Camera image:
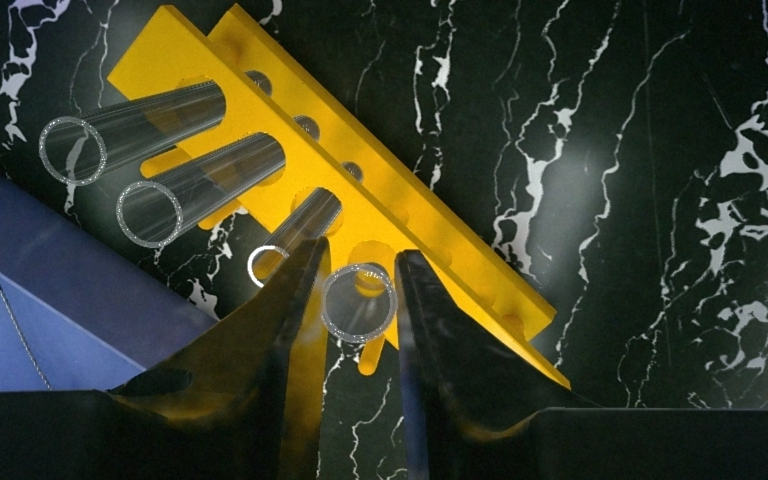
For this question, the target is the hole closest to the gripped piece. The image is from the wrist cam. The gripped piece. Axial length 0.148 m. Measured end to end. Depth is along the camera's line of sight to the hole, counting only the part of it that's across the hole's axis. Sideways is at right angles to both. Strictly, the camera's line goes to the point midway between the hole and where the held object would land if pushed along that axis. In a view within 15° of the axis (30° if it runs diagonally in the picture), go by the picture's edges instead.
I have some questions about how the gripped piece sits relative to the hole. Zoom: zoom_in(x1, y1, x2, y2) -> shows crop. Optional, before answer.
zoom_in(240, 210, 440, 410)
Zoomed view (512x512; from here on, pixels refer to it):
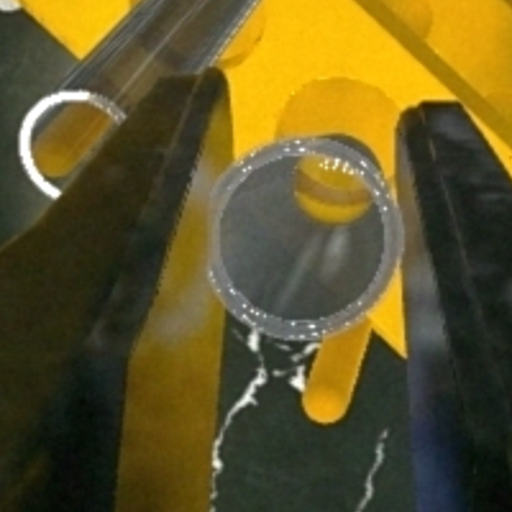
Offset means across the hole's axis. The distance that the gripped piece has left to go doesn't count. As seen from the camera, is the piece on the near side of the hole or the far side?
far
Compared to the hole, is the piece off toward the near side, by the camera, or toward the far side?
Toward the far side, 4.9 mm.
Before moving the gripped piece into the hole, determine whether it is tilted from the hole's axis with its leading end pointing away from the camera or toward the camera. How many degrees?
away, 20 degrees
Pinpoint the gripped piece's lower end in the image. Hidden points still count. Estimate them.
(336, 180)
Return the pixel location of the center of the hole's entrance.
(341, 142)
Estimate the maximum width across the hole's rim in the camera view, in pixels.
136 px
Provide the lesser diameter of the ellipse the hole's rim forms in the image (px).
126 px
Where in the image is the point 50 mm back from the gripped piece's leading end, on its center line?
(329, 191)
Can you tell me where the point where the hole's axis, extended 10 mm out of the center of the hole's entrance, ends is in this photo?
(331, 164)
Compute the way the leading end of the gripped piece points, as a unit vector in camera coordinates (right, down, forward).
[0.00, 0.03, 1.00]
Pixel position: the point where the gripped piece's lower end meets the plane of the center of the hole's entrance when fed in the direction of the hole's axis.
(339, 172)
